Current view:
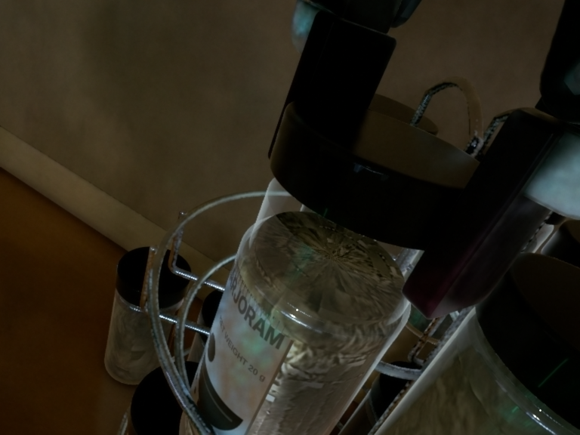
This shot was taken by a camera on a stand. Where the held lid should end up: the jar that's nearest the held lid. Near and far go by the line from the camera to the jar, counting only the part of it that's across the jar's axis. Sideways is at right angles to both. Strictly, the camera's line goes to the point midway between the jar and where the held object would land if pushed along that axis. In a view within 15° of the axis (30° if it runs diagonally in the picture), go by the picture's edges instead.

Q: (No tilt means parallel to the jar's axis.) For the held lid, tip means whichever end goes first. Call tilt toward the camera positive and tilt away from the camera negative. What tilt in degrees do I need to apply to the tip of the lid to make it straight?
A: -2°
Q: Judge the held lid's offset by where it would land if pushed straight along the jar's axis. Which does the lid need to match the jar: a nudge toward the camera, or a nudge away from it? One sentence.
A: It needs a nudge toward the camera.
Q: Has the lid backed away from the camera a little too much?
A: Yes
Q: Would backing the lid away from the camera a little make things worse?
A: Yes
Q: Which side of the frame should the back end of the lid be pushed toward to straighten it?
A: Right
